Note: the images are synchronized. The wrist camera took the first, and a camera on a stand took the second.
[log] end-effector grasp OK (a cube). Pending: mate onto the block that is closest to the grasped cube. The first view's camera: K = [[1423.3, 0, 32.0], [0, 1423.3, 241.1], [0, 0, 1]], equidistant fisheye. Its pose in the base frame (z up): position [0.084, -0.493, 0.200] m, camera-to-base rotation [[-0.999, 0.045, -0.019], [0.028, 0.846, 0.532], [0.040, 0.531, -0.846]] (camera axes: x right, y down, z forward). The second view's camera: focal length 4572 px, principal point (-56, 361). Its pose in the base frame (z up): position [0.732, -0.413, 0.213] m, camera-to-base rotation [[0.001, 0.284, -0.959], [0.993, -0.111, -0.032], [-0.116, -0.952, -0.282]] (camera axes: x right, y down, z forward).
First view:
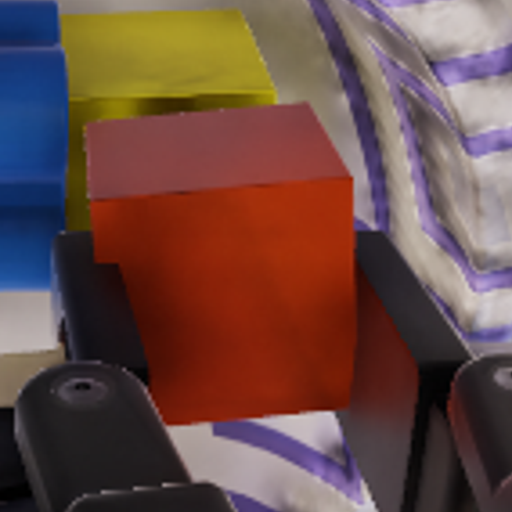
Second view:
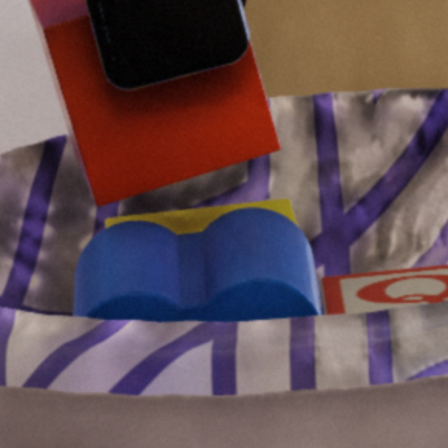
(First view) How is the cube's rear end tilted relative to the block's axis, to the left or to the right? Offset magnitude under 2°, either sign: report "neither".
neither

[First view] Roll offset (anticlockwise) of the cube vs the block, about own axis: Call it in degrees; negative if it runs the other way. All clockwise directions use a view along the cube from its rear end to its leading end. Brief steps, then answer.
Across its leading end, its midline runs from (94, 226) to (314, 206)
Matched to the block, that would run from (94, 219) to (314, 214)
So it's rolled about 4° anticlockwise
=> +4

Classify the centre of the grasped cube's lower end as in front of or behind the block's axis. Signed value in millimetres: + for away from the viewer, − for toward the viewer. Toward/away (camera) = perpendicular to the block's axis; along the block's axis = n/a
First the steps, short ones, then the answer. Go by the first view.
The first view: leading end at (205, 216), block at (169, 189)
The second view: leading end at (176, 153), block at (202, 230)
Let g be the gap along the axis, d the offset away from the first view's camera, and s the offset to the right in the first view
s ≈ 3.7 mm
In the first view it looks 4.5 mm out along the axis: 0.51 g + 0.86 d - 0.02 s = 4.5
In the second view it looks 12.0 mm out along the axis: 0.97 g + 0.07 d + 0.25 s = 12.0
Solving: g = 11.5 mm, d = -1.5 mm
=> -1.5

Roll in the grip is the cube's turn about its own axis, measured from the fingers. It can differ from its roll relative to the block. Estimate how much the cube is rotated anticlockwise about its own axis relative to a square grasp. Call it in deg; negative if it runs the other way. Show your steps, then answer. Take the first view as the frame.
Across its leading end, its midline runs from (94, 226) to (314, 206)
Square in the fingers, that would run from (94, 214) to (314, 218)
So it's rolled about 7° anticlockwise
=> +7

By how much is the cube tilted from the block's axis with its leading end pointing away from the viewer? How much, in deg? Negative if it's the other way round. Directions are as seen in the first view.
+10

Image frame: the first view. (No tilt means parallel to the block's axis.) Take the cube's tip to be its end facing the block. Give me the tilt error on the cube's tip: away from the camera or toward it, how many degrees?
Away from the camera, 10°
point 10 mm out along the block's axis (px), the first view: (178, 227)
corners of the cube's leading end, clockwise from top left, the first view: (84, 121), (310, 100), (317, 306), (104, 326)
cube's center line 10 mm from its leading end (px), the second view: (158, 92)
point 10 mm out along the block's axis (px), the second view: (195, 166)
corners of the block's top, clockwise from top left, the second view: (103, 216), (290, 195), (305, 244), (110, 266)
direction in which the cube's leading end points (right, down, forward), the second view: [0.29, 0.90, 0.32]
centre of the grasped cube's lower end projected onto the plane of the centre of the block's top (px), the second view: (184, 226)
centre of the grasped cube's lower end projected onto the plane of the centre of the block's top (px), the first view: (192, 172)
